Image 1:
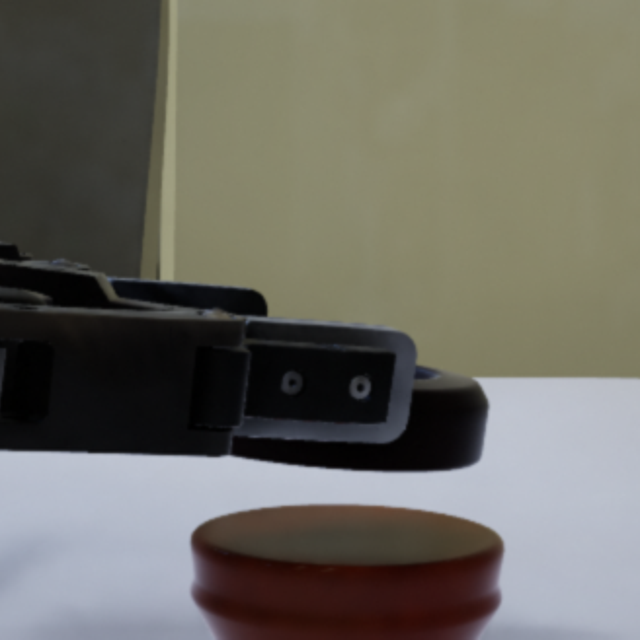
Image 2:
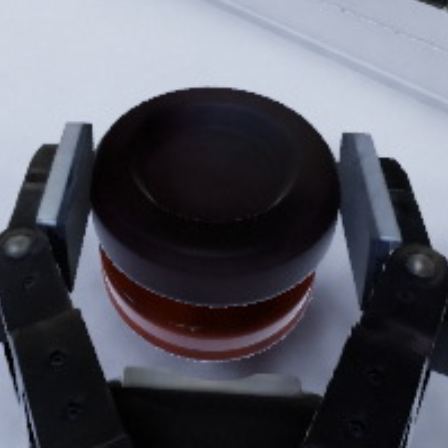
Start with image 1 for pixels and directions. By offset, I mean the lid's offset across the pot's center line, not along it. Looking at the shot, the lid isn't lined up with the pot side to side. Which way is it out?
Left

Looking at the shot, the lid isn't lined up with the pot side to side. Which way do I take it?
Right

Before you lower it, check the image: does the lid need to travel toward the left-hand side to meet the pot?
No

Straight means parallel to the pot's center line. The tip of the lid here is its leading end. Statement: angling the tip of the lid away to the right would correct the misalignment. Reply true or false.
true

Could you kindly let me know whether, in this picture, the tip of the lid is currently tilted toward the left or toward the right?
The tip is tilted toward the left.

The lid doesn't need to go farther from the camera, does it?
Yes, it does.

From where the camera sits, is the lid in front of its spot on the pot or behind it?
in front

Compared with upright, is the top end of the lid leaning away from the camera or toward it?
away

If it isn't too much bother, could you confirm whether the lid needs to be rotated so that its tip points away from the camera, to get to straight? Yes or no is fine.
Yes
